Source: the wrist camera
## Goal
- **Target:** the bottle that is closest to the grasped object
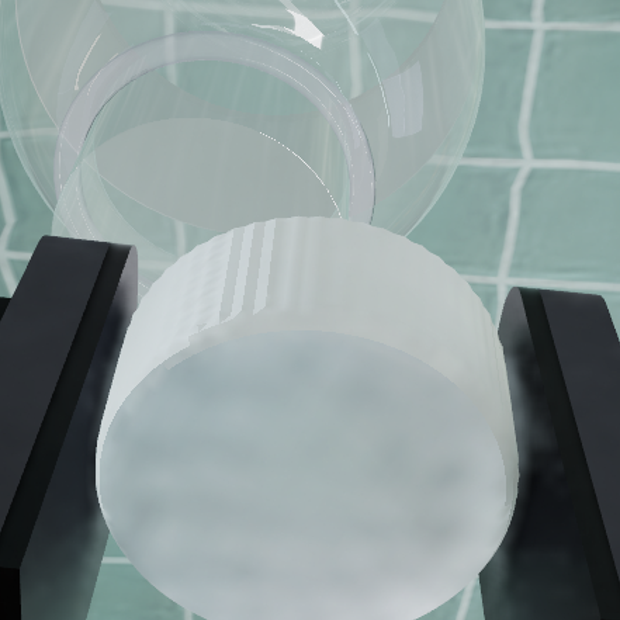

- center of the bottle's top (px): [200, 256]
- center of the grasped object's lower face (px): [313, 385]
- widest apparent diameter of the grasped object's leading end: 384 px
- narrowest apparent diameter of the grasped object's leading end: 315 px
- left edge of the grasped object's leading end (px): [121, 359]
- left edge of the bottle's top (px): [49, 235]
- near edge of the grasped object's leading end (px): [342, 215]
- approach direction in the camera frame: [-0.01, -0.53, 0.85]
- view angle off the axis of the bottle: 30 deg
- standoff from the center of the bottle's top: 14.3 mm
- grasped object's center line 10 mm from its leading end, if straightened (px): [309, 464]
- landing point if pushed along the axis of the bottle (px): [318, 293]
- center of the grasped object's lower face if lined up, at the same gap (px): [181, 345]
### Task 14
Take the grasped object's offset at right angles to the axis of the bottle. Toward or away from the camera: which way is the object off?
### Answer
Away from the camera
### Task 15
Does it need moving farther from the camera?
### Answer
No.
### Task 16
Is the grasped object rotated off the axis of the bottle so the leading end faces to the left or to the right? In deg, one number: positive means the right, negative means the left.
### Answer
0
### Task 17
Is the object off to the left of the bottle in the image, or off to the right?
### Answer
It's off to the right.
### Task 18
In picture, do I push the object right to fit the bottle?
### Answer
No
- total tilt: 1 deg
